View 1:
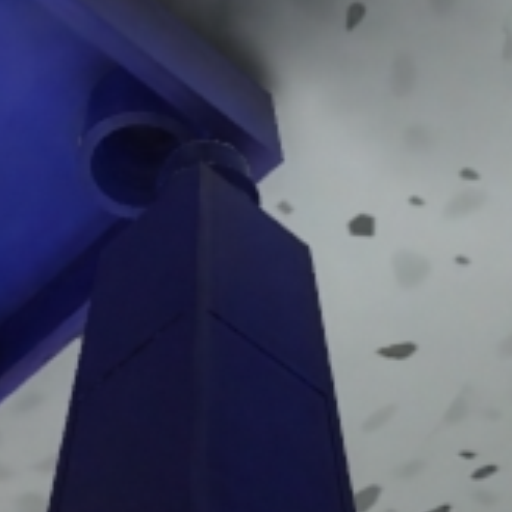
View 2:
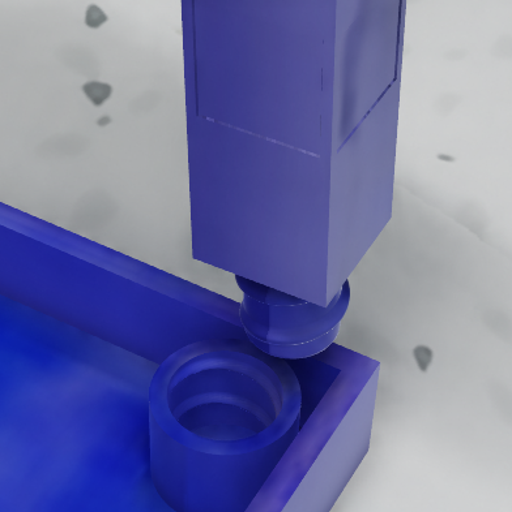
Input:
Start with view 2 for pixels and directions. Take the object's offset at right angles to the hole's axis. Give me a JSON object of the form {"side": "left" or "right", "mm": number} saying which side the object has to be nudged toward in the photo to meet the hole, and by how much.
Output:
{"side": "left", "mm": 13.5}
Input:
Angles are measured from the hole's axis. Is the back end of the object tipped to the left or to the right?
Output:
left
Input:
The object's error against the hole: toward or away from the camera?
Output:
Away
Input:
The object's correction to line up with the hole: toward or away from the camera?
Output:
Toward
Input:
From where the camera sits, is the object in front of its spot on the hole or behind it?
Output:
behind
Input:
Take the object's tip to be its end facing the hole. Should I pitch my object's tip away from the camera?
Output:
Yes.
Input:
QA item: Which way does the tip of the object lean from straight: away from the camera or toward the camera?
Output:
The tip leans 2° toward the camera.
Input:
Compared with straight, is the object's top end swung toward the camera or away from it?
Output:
The top end is swung away from the camera.
